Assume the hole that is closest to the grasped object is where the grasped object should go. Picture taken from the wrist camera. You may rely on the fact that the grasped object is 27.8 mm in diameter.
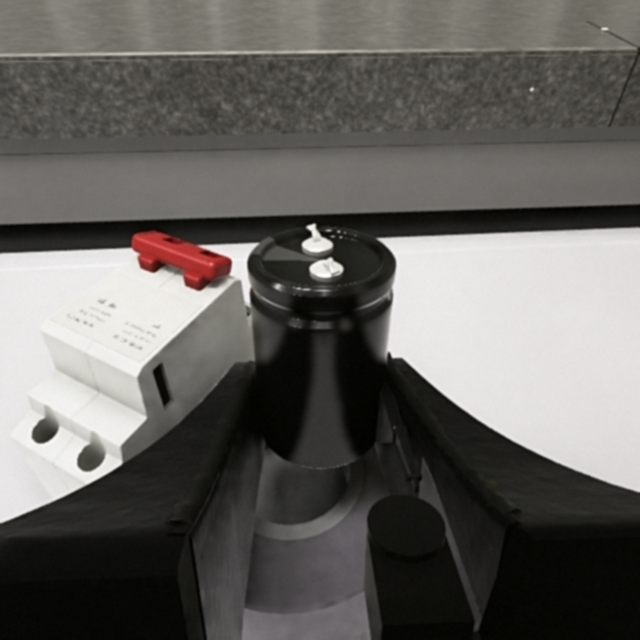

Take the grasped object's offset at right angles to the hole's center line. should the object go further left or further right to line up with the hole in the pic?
further left
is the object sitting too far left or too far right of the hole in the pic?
too far right
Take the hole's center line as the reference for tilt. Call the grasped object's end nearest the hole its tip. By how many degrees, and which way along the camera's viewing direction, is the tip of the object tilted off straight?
9° toward the camera
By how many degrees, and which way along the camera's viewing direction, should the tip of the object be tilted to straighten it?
9° away from the camera
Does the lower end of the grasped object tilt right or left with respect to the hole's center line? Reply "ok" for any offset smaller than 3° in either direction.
ok
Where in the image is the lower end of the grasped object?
(320, 424)
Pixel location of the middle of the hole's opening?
(291, 467)
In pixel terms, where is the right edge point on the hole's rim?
(349, 465)
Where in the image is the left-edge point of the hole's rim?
(232, 469)
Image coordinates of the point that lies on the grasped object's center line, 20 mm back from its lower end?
(320, 357)
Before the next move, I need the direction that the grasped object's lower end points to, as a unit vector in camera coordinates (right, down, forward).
[-0.01, 0.83, 0.56]
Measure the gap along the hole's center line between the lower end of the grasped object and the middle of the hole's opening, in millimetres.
18.6 mm
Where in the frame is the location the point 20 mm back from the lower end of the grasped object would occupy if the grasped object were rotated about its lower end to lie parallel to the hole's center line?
(321, 367)
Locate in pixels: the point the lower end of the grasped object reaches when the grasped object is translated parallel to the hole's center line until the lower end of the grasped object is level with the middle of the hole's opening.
(319, 466)
